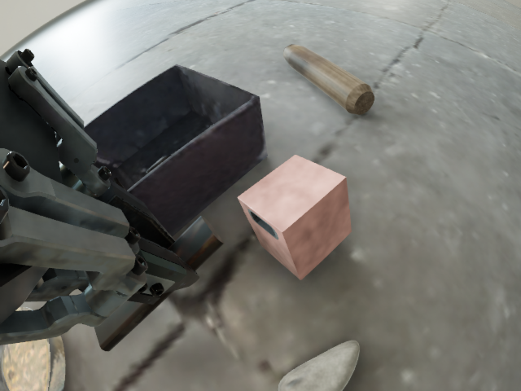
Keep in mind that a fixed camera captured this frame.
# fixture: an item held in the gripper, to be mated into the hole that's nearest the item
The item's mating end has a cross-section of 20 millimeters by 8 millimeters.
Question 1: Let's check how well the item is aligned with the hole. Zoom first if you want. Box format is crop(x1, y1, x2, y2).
crop(150, 140, 310, 300)
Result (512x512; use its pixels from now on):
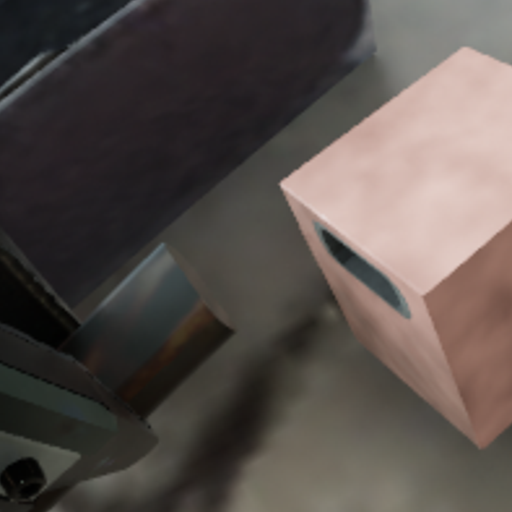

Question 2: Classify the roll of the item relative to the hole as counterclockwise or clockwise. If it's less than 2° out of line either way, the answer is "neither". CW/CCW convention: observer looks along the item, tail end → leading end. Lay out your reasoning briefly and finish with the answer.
Across its leading end, its midline runs from (171, 246) to (230, 327)
Matched to the hole, that would run from (178, 251) to (224, 322)
So it's rolled about 10° clockwise
=> clockwise

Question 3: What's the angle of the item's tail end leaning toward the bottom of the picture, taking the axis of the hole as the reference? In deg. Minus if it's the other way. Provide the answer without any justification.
6

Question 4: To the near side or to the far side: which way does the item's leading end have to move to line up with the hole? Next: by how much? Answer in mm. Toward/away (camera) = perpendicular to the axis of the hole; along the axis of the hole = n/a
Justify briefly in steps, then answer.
Leading end at (199, 285), hole at (360, 268)
Gap along the axis ≈ 21.8 mm
Pushed straight in, it lands at (307, 203)
Its miss has a component of 1.7 px to the far side
Scale that way ≈ 1.49 px/mm
Offset = 1.7 / 1.49 = 1.1 mm
=> near side, 1.1 mm

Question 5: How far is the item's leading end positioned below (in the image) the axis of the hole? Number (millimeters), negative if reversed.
-13.5

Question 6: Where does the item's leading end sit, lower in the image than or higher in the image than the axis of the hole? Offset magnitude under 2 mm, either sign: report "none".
higher

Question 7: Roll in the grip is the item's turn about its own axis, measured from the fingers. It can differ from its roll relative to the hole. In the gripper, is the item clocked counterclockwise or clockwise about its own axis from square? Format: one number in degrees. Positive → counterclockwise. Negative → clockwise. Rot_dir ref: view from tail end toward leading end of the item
8

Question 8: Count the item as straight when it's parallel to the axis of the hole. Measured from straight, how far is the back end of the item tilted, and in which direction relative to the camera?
14°, away from the camera
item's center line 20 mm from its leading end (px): (112, 369)
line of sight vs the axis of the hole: 76°
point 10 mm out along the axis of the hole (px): (312, 307)
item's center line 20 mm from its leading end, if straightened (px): (98, 362)
